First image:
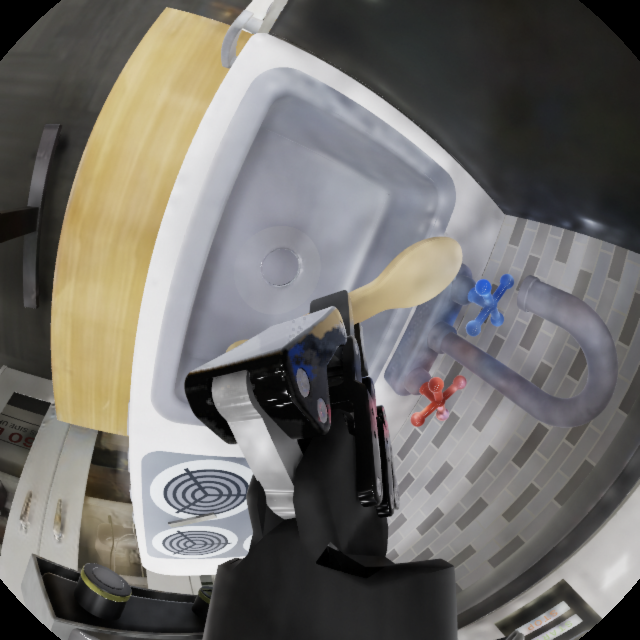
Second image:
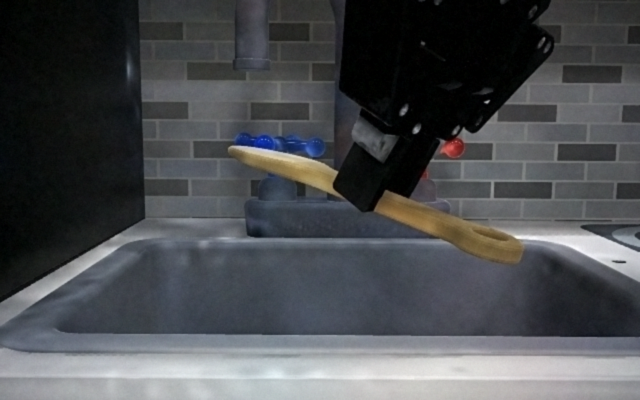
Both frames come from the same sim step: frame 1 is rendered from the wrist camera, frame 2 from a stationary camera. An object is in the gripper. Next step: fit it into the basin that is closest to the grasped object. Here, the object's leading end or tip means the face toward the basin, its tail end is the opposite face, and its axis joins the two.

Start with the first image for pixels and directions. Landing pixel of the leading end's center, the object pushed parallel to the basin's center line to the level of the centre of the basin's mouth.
(321, 287)
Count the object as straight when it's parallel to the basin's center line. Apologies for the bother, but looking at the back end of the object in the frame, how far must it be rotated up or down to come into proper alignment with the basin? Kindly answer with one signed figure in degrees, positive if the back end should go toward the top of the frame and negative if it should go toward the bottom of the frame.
+10°
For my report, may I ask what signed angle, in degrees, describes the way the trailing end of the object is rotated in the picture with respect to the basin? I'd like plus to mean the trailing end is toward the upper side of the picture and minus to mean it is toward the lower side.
-10°
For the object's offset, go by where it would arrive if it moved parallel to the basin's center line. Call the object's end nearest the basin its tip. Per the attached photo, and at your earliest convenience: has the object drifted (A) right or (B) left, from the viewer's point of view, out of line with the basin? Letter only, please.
A
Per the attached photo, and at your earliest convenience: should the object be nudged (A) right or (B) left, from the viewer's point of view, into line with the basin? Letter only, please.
B
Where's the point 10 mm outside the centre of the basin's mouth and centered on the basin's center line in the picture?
(324, 293)
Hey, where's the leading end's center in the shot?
(346, 306)
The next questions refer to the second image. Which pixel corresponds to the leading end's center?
(353, 199)
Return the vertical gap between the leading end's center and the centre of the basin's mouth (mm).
35.6 mm
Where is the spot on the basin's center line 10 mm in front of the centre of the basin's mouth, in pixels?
(355, 255)
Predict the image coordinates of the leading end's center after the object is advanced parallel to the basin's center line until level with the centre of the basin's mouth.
(352, 275)
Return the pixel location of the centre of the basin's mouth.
(355, 276)
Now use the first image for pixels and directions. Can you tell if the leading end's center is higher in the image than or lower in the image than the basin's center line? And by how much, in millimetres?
higher, 0.4 mm
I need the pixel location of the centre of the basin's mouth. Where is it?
(317, 288)
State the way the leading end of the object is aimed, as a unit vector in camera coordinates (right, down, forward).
[-0.23, -0.57, 0.79]
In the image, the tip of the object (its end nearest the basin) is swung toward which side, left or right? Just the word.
right
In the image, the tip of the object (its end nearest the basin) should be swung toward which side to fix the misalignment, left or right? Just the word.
left
